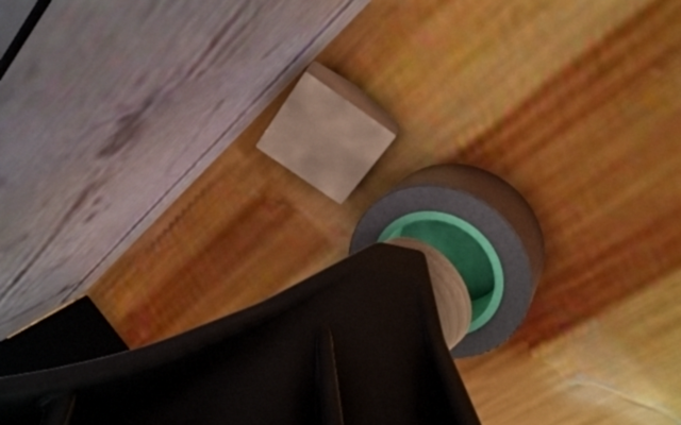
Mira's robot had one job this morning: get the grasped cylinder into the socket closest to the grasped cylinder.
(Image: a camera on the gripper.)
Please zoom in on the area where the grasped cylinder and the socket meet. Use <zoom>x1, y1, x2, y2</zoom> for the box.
<zoom>310, 140, 580, 410</zoom>
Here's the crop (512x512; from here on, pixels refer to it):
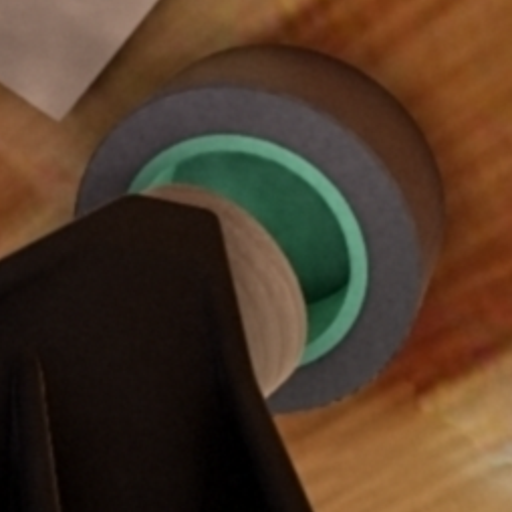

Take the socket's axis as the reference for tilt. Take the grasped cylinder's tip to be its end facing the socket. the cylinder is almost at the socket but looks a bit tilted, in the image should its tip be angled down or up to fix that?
its tip should be angled down.

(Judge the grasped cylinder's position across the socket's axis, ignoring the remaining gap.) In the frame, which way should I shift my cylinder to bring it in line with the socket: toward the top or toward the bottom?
bottom

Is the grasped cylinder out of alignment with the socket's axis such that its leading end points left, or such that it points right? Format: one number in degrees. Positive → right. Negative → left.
17

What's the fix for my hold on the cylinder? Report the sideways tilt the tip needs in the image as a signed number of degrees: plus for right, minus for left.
-17°

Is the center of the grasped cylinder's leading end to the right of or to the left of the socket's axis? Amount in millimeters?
0.9 mm right
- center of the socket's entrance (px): x=237, y=257
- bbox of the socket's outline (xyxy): [131, 150, 350, 358]
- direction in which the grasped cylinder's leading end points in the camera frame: [0.65, -0.38, 0.66]
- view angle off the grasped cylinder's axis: 47 degrees
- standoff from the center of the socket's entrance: 17.8 mm
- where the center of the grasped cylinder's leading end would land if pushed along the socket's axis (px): x=244, y=236
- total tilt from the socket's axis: 18 degrees
